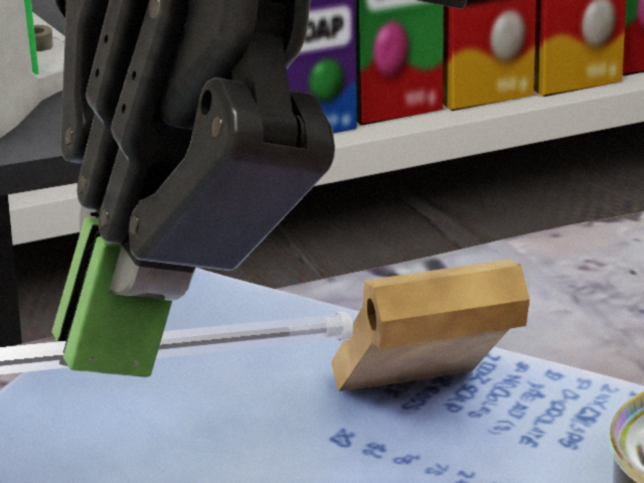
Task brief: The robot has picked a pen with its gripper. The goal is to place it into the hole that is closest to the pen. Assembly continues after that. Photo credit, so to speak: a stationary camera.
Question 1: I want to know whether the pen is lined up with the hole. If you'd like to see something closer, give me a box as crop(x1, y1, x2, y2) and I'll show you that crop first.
crop(220, 210, 410, 400)
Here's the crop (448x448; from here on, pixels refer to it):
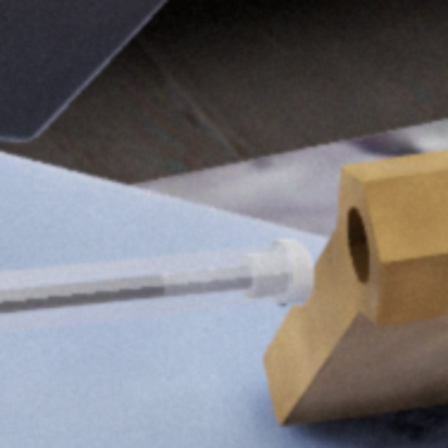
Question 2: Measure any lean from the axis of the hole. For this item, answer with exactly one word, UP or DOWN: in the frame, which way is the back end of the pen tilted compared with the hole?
UP
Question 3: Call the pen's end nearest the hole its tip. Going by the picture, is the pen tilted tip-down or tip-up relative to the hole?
tip-down
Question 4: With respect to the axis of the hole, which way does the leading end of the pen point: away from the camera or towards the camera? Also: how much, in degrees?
Away, 10°
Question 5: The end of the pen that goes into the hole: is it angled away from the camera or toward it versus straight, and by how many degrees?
Away from the camera, 10°
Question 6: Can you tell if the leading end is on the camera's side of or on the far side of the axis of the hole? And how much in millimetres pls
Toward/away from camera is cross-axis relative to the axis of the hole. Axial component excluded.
Camera's side, 5 mm
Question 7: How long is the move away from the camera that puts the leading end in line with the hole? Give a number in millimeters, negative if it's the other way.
5
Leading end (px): (302, 271)
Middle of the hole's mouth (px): (358, 245)
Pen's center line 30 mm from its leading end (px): (62, 295)
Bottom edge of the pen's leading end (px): (306, 304)
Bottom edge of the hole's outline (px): (364, 285)
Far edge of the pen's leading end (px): (290, 273)
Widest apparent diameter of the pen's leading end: 67 px
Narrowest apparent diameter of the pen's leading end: 26 px
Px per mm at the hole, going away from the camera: 2.0
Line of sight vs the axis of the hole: 76°
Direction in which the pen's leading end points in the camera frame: [0.92, -0.08, 0.38]
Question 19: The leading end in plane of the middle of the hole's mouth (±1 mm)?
No
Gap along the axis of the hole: 8 mm
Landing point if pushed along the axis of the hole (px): (372, 261)
